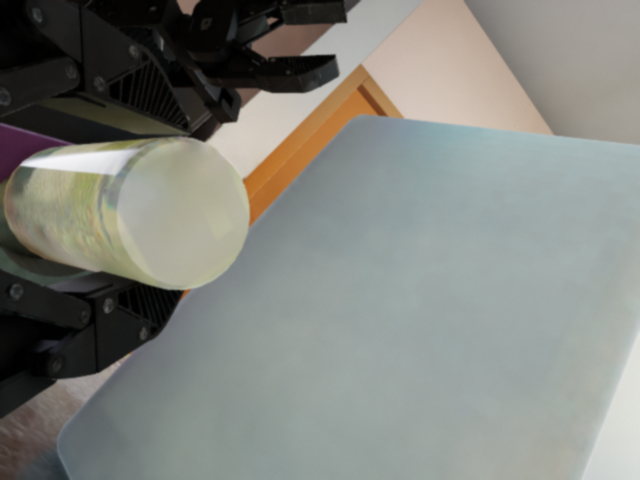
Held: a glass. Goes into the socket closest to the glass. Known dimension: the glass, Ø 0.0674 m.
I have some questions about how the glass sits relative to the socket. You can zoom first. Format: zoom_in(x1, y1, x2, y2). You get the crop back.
zoom_in(0, 40, 350, 390)
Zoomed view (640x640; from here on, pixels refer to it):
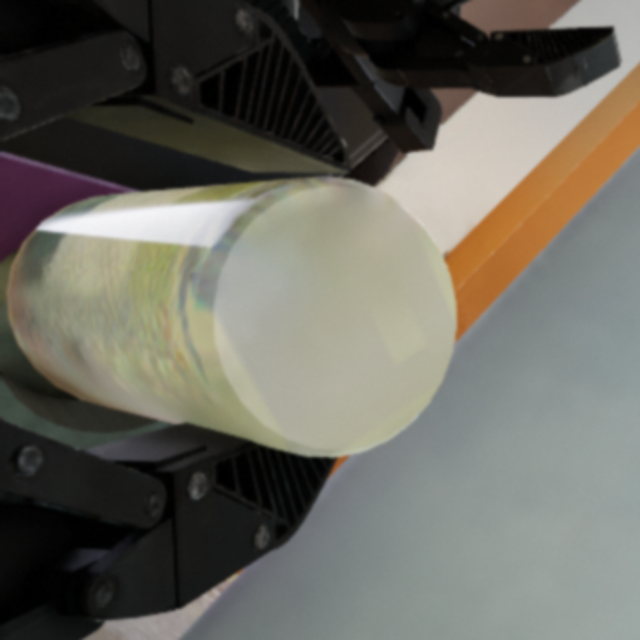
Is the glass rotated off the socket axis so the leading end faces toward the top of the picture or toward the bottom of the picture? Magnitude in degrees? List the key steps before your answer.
Leading end at (141, 303)
50 mm back along its center line: (200, 308)
If it were straight, that would be at (199, 343)
The difference has a component of 33.5 px toward the top of the picture
At about 3.56 px/mm, that's 33.5 / 3.56 = 9.4 mm
Its tail end leans asin(9.4 / 50) = 11° that way, so its leading end points toward the bottom of the picture
So: down, 11°
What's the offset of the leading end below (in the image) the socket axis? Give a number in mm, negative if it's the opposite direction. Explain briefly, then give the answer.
Leading end at (141, 303), socket at (118, 340)
Gap along the axis ≈ 29.3 mm
Pushed straight in, it lands at (114, 284)
Its miss has a component of 55.6 px toward the top of the picture
Scale that way ≈ 2.83 px/mm
Offset = 55.6 / 2.83 = 19.6 mm
So: -19.6
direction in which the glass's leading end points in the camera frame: [-0.73, -0.08, 0.67]
